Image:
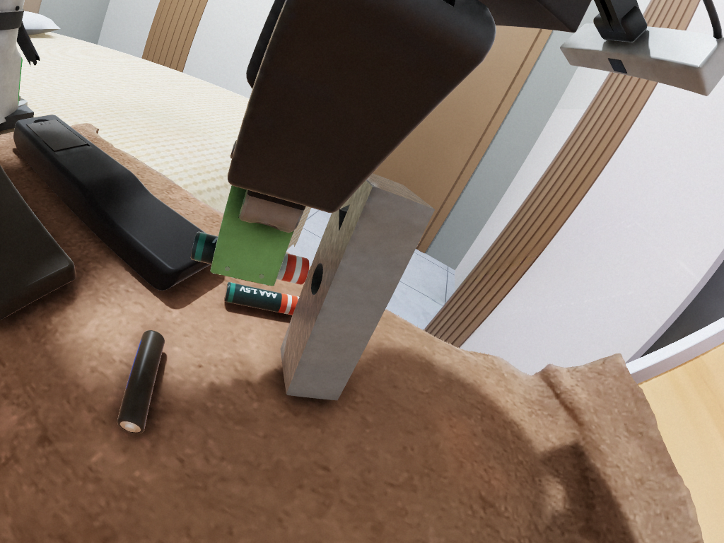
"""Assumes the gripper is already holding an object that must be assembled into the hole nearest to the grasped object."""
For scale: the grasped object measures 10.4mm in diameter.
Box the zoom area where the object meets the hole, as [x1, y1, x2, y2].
[260, 220, 360, 320]
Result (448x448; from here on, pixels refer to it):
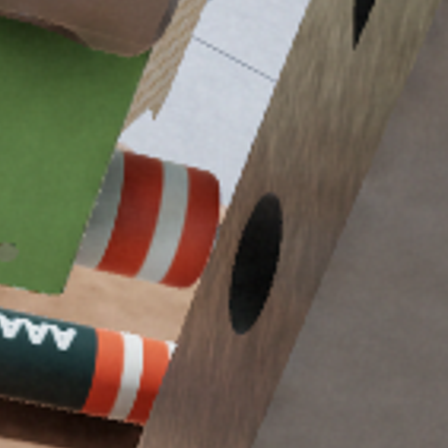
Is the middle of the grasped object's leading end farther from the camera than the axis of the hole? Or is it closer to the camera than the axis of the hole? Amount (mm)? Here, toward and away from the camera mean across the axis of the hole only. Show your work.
Leading end at [214, 234], hole at [254, 263]
Gap along the axis ≈ 4.4 mm
Pushed straight in, it lands at [262, 245]
Its miss has a component of 3.7 px closer to the camera
Scale that way ≈ 3.38 px/mm
Offset = 3.7 / 3.38 = 1.1 mm
Answer: 1.1 mm closer
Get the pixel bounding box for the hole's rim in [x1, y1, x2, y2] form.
[229, 192, 282, 334]
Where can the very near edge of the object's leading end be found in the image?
[229, 237]
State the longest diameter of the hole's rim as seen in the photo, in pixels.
146
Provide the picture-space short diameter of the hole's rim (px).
43
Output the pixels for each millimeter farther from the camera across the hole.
3.4
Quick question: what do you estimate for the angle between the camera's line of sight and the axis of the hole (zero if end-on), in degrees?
73
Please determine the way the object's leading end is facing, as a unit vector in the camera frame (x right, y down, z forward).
[0.89, 0.22, 0.40]
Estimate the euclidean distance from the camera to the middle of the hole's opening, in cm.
13.9 cm
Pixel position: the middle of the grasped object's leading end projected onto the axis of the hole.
[206, 252]
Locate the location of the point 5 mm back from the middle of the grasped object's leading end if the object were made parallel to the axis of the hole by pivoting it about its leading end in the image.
[158, 221]
